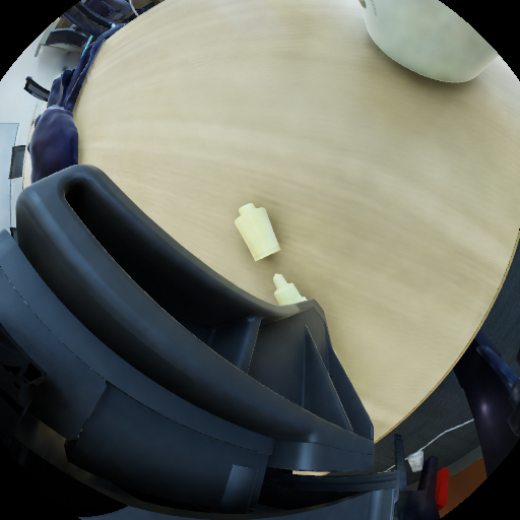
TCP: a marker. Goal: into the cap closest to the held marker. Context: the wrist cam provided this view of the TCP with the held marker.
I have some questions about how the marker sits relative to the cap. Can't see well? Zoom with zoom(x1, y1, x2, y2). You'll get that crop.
zoom(210, 210, 320, 320)
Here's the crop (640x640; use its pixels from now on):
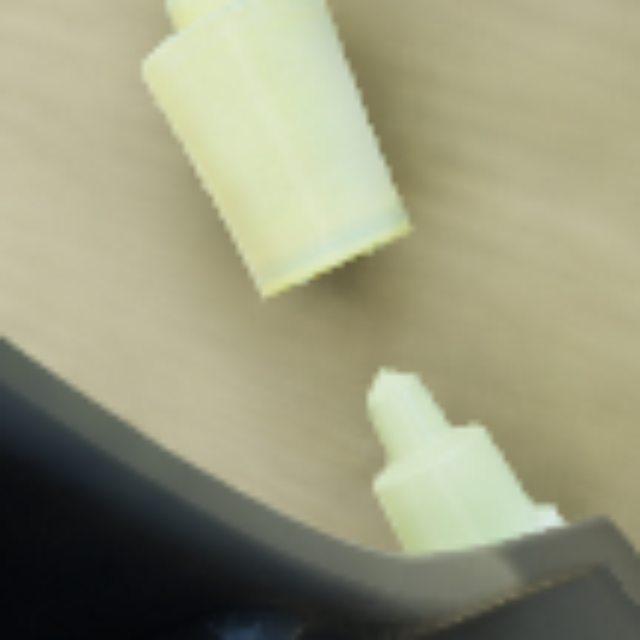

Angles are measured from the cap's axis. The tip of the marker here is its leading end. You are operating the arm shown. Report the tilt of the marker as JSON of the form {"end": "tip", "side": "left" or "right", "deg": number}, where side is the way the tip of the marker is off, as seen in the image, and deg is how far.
{"end": "tip", "side": "left", "deg": 5}

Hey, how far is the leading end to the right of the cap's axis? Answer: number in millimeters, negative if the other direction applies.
-0.6
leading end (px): [379, 370]
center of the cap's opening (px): [338, 264]

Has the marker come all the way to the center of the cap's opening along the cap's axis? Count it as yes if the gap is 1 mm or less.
no
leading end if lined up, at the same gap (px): [384, 363]
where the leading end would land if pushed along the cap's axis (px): [331, 266]
